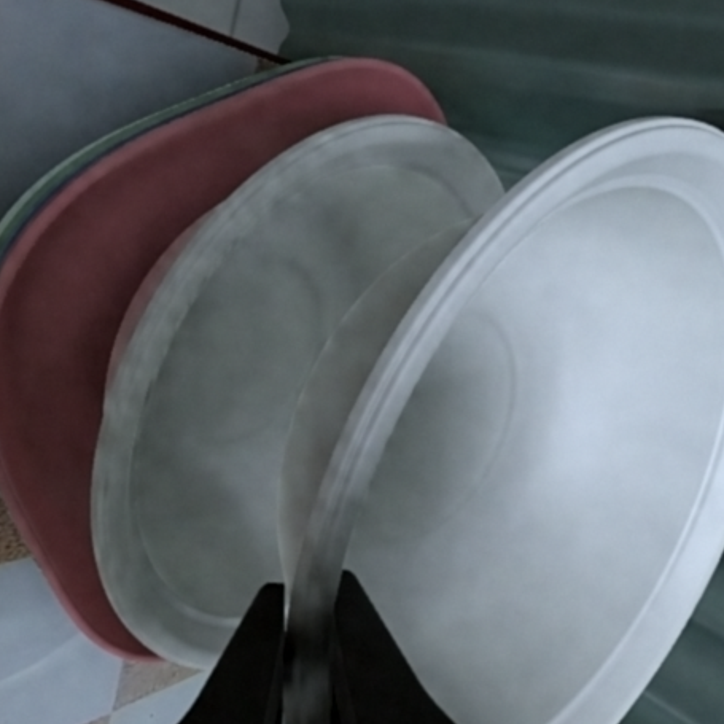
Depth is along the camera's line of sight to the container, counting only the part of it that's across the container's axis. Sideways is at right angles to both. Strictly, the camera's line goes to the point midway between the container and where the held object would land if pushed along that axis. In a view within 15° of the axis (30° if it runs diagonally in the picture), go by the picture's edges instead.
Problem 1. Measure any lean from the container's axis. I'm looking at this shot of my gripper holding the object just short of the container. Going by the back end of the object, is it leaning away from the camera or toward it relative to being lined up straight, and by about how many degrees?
Toward the camera, 9°
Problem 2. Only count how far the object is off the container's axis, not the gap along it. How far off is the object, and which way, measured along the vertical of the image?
5.6 mm toward the top
